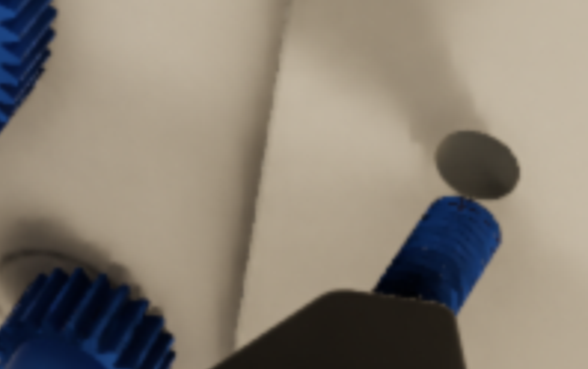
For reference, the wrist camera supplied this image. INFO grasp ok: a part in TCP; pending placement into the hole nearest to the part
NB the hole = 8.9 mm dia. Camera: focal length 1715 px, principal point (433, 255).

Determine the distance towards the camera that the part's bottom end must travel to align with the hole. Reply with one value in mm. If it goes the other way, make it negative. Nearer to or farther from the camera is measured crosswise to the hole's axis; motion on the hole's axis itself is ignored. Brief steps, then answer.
Leading end at (463, 226), hole at (476, 166)
Gap along the axis ≈ 6.1 mm
Pushed straight in, it lands at (479, 188)
Its miss has a component of 19.4 px away from the camera
Scale that way ≈ 7.05 px/mm
Offset = 19.4 / 7.05 = 2.8 mm
Answer: 2.8
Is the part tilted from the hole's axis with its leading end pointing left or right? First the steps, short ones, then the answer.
Leading end at (463, 226)
10 mm back along its center line: (425, 286)
If it were straight, that would be at (435, 292)
The difference has a component of 11.8 px left
At about 10.17 px/mm, that's 11.8 / 10.17 = 1.2 mm
Its rear end leans asin(1.2 / 10) = 7° that way, so its leading end points right
Answer: right
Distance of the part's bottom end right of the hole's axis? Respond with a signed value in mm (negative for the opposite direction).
1.2
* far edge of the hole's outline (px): (464, 195)
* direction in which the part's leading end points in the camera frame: [0.39, -0.60, 0.70]
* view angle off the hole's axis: 42 degrees
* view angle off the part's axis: 44 degrees
